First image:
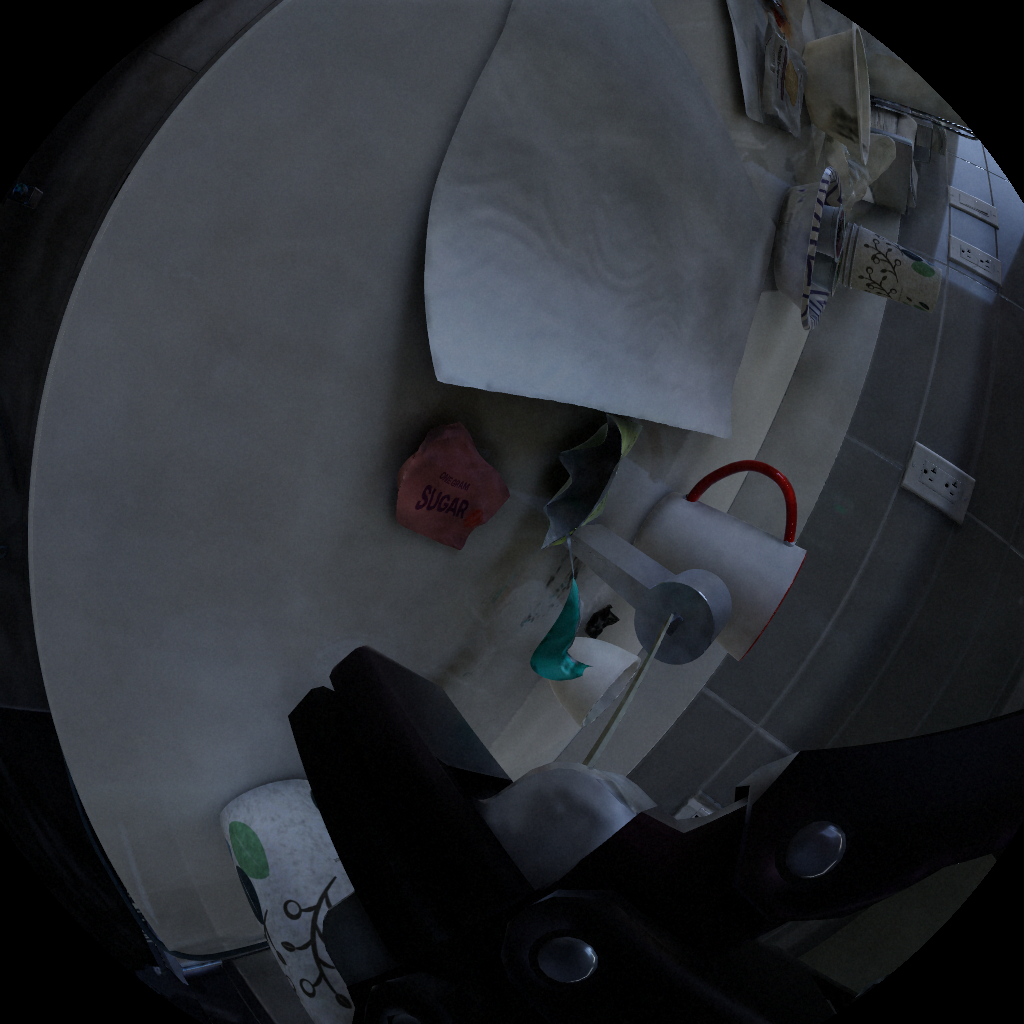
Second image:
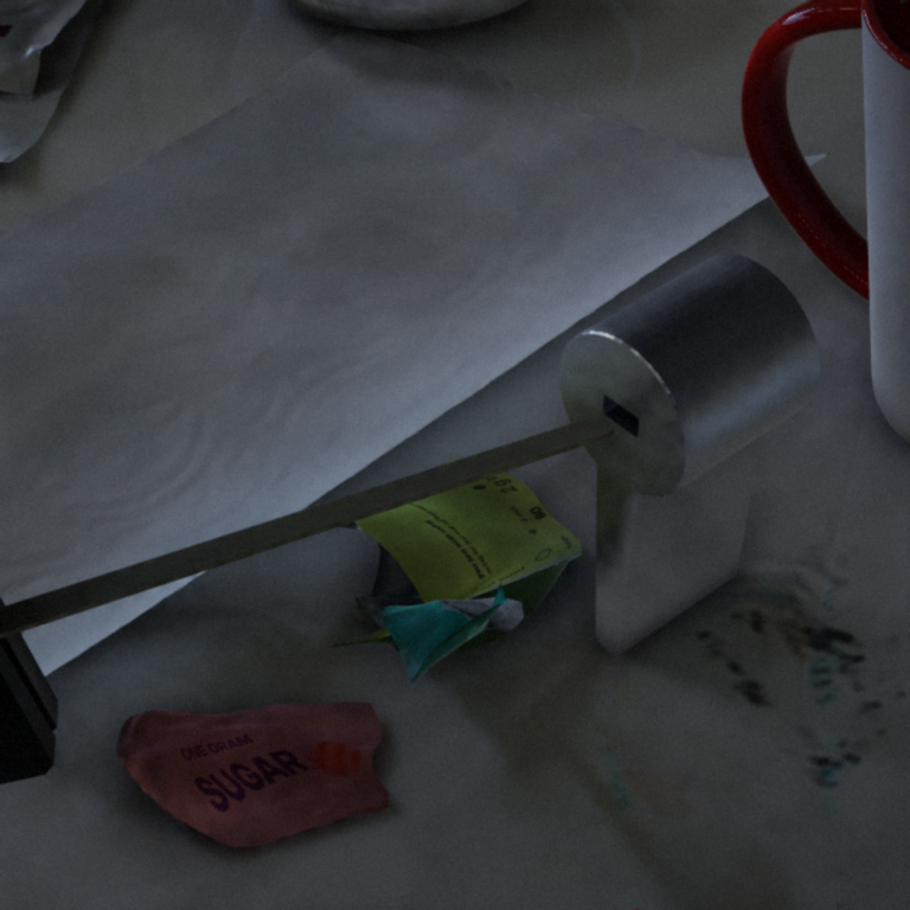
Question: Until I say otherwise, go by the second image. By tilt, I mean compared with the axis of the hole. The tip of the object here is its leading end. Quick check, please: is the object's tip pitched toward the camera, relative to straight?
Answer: No
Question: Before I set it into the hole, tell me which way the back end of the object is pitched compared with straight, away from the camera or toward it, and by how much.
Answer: Toward the camera by 5°
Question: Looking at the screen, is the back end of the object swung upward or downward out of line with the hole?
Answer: upward
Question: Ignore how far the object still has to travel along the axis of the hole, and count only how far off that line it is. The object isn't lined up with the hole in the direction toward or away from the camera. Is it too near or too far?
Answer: Too far
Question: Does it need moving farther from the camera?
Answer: No.
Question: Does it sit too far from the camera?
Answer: Yes.
